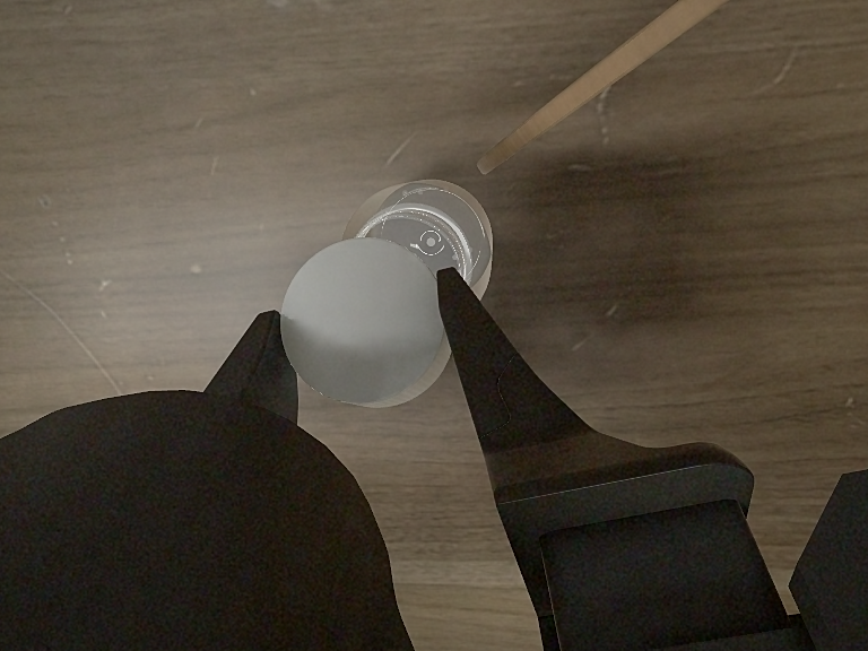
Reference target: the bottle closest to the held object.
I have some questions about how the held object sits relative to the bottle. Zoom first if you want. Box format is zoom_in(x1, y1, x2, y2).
zoom_in(210, 180, 560, 530)
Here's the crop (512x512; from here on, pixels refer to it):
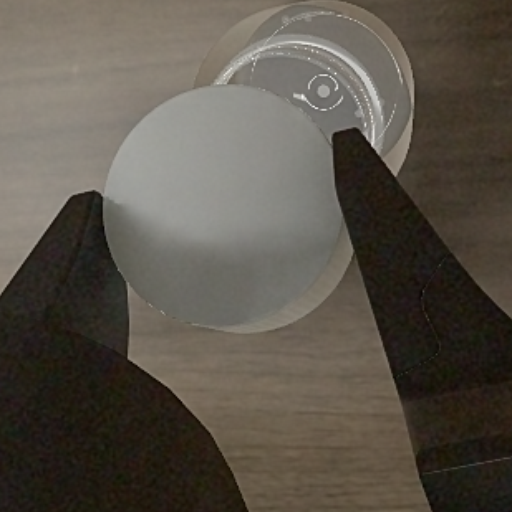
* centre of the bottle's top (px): (282,138)
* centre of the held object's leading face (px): (247,220)
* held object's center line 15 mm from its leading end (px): (225,205)
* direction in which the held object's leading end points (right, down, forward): [0.13, 0.16, 0.98]
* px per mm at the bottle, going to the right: 5.7
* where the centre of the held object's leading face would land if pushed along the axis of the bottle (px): (260,202)
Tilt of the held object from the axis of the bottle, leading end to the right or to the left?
right
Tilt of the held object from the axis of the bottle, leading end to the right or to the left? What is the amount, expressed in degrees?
right, 2.9°
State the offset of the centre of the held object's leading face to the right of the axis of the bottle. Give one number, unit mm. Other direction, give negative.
-4.1
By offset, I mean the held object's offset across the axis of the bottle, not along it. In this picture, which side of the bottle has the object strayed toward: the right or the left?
It has strayed toward the left.
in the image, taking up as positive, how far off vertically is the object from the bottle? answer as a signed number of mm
-11.5 mm
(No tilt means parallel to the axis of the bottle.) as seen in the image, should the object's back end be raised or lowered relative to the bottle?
it should be lowered.
